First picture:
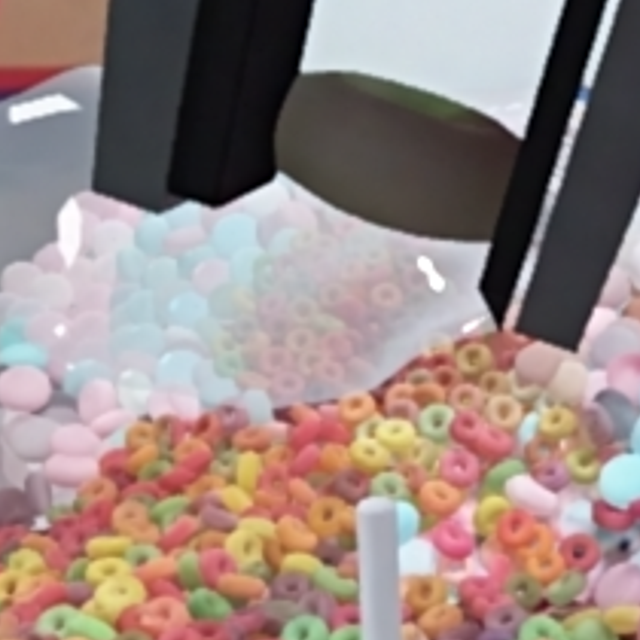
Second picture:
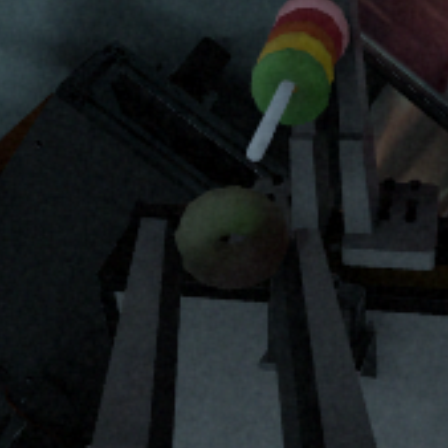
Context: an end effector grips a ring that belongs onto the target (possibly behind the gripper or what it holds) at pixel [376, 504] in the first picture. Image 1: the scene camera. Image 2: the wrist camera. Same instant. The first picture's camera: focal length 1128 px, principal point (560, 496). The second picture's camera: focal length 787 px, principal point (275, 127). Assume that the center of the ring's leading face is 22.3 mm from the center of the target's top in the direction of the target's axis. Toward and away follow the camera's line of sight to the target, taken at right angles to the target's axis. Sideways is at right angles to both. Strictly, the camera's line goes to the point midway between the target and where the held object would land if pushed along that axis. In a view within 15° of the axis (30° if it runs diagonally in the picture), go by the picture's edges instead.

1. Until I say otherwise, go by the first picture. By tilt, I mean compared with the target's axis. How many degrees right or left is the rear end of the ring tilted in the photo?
17° right.
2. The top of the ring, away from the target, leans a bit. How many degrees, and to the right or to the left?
17° to the right
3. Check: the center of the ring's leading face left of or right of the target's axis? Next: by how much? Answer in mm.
2 mm right
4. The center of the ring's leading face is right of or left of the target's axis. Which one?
Right
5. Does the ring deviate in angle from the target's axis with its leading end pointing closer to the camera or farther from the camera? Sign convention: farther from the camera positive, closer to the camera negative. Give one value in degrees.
5
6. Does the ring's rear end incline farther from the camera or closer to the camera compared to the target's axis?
Closer
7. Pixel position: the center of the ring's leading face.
(392, 210)
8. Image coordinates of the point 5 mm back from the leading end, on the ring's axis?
(411, 139)
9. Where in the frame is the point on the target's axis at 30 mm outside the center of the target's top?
(354, 93)
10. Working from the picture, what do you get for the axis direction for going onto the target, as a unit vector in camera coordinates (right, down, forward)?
[-0.01, 0.92, 0.38]
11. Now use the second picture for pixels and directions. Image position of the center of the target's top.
(253, 154)
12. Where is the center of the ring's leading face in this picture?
(232, 223)
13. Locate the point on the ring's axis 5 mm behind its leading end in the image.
(232, 243)
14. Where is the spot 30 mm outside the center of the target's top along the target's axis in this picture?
(204, 249)
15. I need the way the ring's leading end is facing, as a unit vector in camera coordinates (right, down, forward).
[-0.06, -0.53, 0.85]
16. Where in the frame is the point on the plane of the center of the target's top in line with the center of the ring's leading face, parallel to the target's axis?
(264, 156)
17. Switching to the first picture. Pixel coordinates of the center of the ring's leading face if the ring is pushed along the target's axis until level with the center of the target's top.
(405, 503)
